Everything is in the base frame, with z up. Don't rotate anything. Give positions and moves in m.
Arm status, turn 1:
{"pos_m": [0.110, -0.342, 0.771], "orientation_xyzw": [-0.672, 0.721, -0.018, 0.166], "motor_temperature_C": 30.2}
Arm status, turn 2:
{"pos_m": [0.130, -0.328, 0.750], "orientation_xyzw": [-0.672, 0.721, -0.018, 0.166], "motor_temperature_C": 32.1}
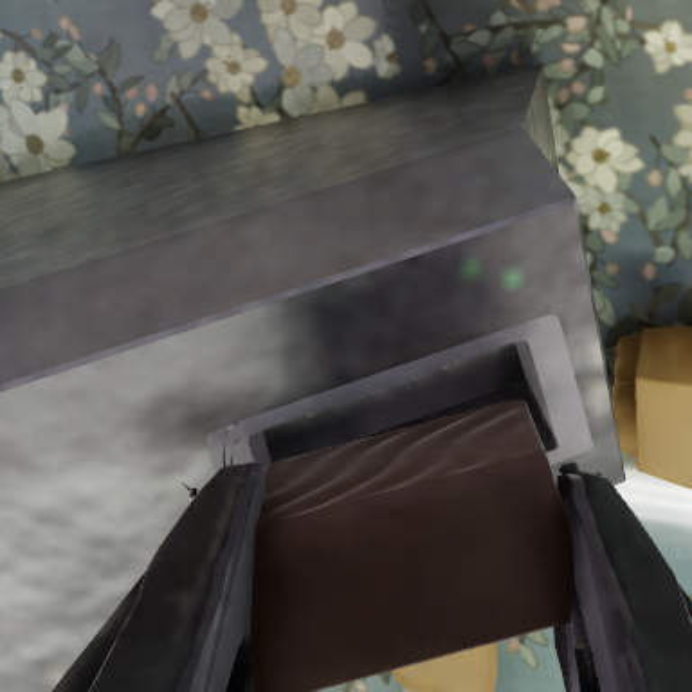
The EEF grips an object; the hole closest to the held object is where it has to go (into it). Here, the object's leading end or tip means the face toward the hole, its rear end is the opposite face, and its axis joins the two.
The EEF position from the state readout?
[0.130, -0.328, 0.750]
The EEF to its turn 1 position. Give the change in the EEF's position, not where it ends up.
[-0.020, -0.014, 0.021]
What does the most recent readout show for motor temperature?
32.1 C
